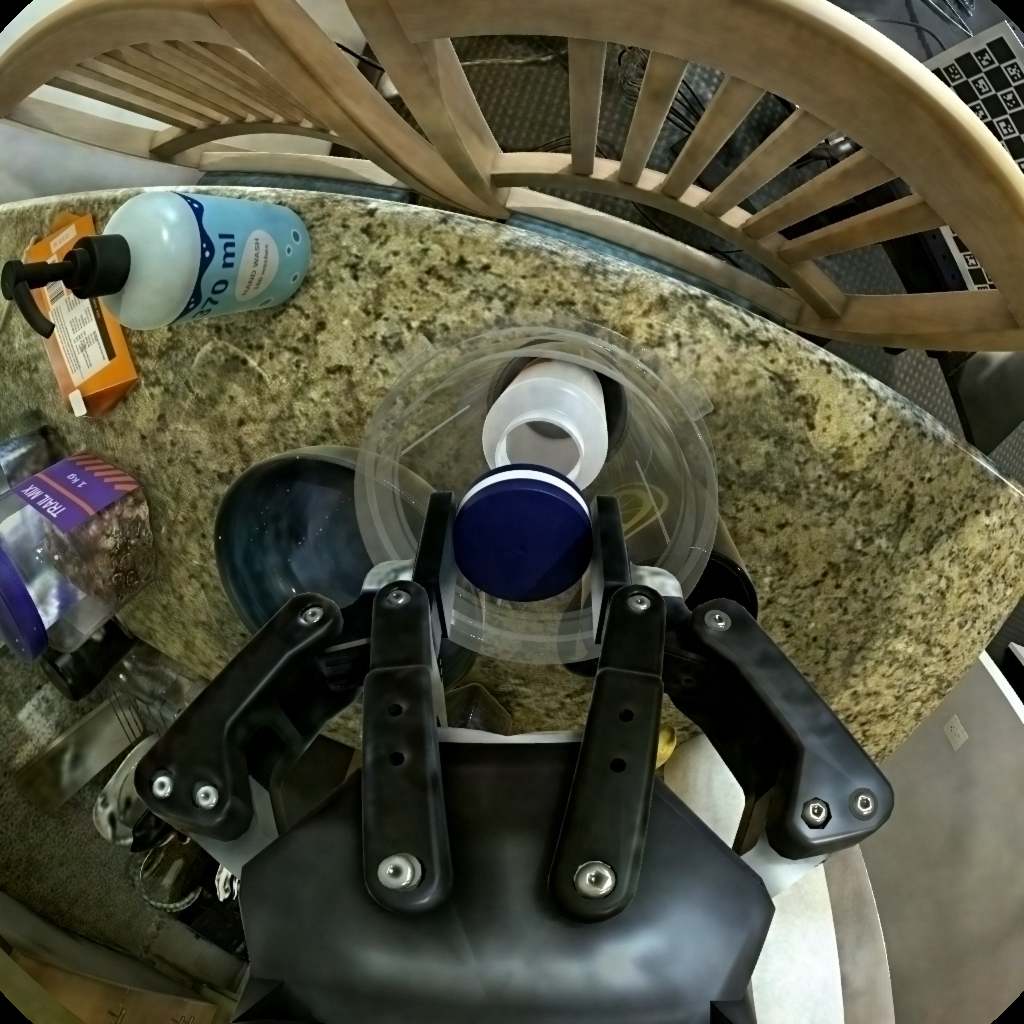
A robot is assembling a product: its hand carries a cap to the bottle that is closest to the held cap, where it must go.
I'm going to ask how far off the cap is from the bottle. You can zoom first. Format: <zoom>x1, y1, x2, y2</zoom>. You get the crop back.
<zoom>350, 380, 640, 670</zoom>
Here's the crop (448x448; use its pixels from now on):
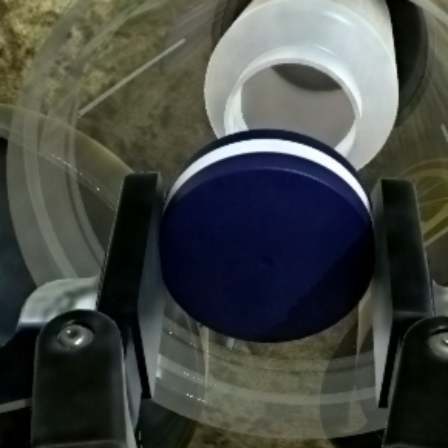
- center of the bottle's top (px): (291, 124)
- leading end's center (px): (268, 221)
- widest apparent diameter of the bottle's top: 137 px
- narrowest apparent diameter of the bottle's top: 127 px
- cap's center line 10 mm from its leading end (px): (266, 252)
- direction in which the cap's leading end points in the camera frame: [0.05, -0.53, 0.85]
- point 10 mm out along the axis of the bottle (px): (287, 140)
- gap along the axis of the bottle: 34.4 mm
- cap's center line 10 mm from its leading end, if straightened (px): (260, 247)
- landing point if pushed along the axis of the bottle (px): (287, 154)
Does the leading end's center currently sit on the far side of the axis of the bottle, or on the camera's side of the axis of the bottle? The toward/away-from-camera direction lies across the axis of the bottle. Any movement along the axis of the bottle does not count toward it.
far side
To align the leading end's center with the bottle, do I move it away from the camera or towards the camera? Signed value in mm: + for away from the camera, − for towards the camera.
-7.4
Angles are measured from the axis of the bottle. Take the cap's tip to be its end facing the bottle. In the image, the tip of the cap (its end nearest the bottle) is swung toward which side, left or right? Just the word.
left
